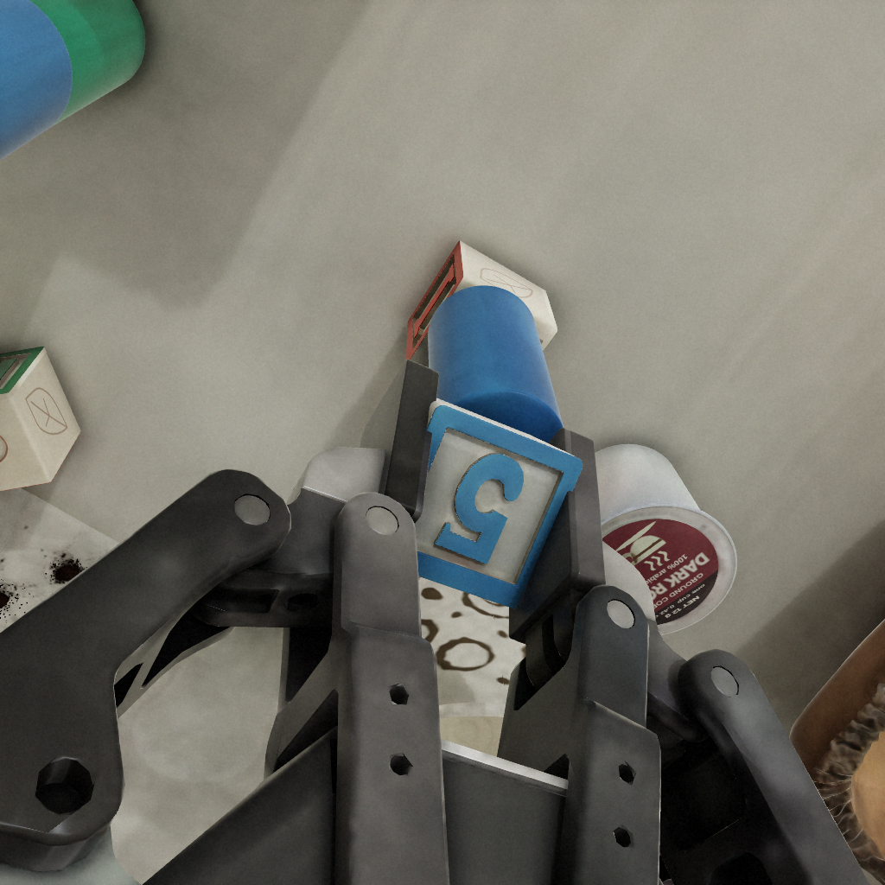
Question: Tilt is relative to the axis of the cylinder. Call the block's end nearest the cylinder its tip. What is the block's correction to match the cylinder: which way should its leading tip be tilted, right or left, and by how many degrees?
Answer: Right, 12.4 degrees
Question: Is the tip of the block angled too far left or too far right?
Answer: Too far left
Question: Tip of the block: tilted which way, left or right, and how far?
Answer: 12.4° to the left
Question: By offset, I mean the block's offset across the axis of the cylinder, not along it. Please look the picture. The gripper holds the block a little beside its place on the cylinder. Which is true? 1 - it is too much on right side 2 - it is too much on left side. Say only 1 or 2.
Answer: 2
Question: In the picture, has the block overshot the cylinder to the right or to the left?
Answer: It has overshot to the left.
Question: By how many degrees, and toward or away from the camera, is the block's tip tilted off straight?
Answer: 20.0 degrees, away from the camera.
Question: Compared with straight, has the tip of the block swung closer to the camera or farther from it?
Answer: farther
